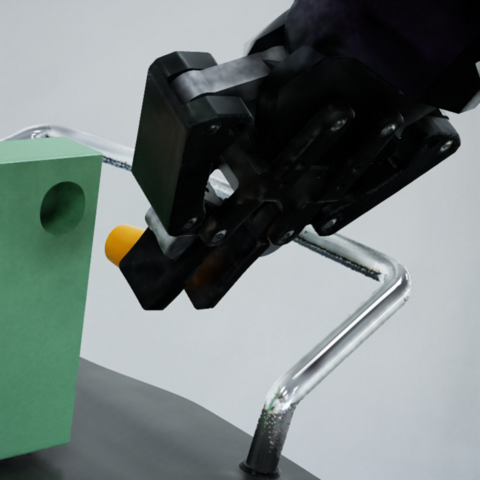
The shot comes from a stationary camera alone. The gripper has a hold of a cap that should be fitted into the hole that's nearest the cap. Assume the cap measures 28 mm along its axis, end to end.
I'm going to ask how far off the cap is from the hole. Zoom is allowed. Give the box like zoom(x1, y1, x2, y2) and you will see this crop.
zoom(30, 150, 180, 300)
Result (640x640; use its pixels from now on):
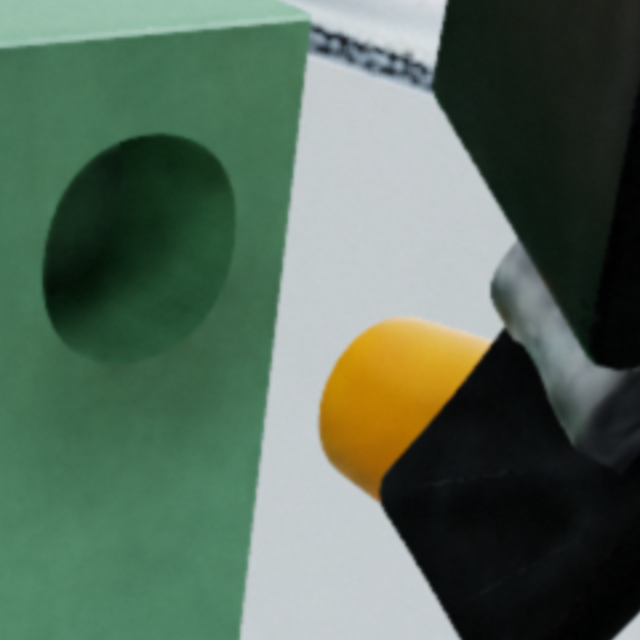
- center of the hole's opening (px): (140, 249)
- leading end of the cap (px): (383, 398)
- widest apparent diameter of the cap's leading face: 178 px
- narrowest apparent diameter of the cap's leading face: 126 px
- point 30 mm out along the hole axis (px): (356, 353)
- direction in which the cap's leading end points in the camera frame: [-0.69, -0.32, 0.65]
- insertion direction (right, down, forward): [-0.68, -0.30, 0.67]
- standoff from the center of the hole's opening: 30 mm
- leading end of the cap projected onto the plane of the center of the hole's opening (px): (171, 294)
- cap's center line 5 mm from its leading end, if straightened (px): (420, 416)
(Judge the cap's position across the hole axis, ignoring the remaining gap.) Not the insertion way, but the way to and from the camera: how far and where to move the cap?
6 mm closer to the camera
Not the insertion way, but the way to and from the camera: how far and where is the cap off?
6 mm too far from the camera
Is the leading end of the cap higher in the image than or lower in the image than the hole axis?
lower
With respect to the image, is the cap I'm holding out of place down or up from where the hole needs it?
down
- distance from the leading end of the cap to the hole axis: 6 mm
